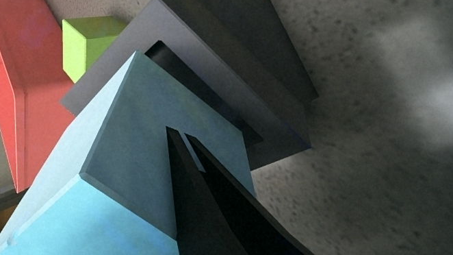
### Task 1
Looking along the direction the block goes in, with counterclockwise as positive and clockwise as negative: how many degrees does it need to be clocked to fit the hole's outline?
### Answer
-2°
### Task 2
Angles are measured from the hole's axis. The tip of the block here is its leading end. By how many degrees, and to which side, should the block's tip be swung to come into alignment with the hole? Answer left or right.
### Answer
9 degrees, right
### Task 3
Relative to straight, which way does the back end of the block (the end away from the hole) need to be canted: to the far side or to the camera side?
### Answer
Far side
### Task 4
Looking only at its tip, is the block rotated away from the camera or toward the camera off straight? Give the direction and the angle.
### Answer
Away from the camera, 7°
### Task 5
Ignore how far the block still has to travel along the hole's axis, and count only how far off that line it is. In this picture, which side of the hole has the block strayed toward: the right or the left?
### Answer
It has strayed toward the left.
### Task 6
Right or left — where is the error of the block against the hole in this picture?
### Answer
Left
